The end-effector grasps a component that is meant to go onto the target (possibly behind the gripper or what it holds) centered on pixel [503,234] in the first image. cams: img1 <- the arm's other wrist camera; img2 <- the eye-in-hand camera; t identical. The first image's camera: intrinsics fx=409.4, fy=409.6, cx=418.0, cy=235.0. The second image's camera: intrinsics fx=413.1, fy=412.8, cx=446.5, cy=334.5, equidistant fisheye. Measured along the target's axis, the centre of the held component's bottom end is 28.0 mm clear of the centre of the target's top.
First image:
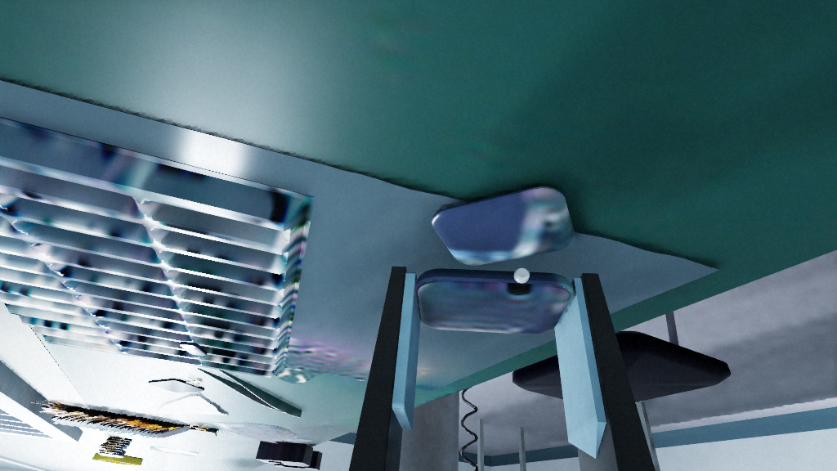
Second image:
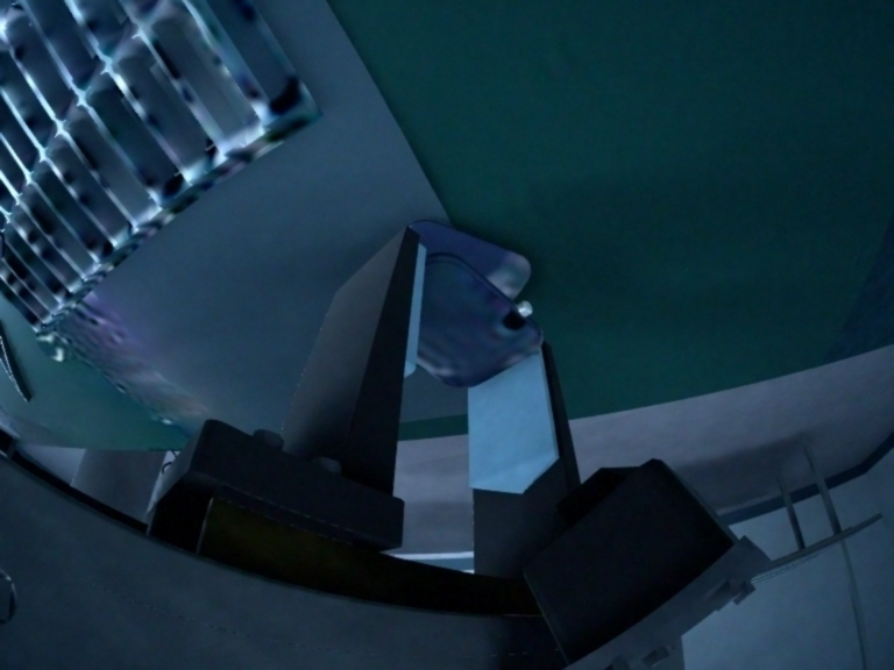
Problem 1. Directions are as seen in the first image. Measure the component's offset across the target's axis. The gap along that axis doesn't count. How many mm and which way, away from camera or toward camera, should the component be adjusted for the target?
8.0 mm away from the camera.

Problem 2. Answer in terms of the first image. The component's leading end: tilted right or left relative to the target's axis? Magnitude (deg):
0.5° right

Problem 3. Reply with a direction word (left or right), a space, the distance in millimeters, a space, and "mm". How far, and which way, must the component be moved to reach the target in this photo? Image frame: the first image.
right 5.5 mm

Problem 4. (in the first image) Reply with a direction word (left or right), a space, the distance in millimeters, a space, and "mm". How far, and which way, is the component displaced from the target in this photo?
left 5.5 mm
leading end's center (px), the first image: [489, 293]
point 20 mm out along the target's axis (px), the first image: [506, 282]
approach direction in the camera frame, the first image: [0.07, -0.81, 0.58]
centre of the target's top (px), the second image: [454, 282]
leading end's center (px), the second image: [457, 318]
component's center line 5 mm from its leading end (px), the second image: [457, 331]
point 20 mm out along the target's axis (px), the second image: [454, 323]
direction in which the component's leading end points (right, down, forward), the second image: [0.02, -0.72, 0.69]
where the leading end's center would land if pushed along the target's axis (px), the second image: [456, 260]
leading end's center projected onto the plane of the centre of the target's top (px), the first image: [487, 221]
